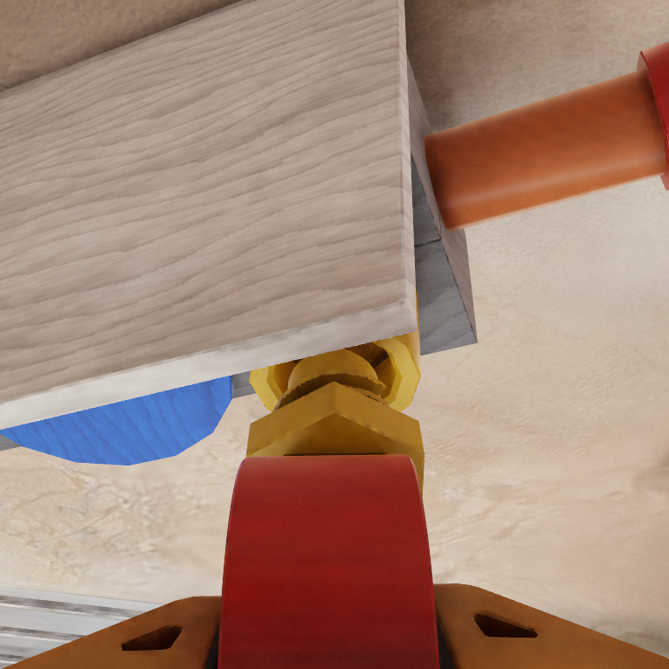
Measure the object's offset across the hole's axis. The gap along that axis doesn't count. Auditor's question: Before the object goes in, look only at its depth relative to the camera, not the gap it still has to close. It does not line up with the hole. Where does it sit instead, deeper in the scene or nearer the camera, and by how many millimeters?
Nearer the camera, 3.8 mm

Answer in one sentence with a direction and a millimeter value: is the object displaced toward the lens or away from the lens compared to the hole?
It is displaced 3.8 mm toward the lens.

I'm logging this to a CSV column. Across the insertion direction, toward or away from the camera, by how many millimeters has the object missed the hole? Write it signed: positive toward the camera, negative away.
3.8

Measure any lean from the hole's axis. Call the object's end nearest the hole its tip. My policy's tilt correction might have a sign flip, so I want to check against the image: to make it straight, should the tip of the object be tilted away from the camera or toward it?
The tip should be tilted toward the camera.

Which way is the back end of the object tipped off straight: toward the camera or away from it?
The back end is tipped toward the camera.

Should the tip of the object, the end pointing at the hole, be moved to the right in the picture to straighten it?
Yes
